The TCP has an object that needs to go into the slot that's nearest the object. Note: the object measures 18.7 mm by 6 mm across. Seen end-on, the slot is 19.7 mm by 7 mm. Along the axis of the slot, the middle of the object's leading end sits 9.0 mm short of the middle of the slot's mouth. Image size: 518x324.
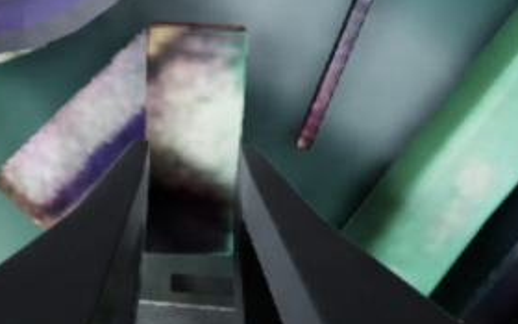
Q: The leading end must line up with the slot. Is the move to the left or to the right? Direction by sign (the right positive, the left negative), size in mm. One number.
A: 6.7
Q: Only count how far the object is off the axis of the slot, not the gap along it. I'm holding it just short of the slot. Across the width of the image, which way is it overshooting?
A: To the left.
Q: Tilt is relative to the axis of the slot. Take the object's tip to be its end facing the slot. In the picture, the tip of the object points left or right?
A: right
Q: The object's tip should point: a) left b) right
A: a
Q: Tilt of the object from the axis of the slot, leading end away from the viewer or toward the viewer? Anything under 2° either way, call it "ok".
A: ok
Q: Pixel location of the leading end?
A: x=188, y=248
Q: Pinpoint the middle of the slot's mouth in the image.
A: x=214, y=285
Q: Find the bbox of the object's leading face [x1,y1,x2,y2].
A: [142, 239, 232, 256]
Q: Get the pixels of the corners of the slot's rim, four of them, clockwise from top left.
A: x=170, y=273, x=257, y=280, x=260, y=299, x=168, y=291
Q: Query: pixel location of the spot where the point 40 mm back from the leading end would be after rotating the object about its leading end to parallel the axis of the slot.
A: x=209, y=63
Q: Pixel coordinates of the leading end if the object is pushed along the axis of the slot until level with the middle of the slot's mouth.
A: x=184, y=284
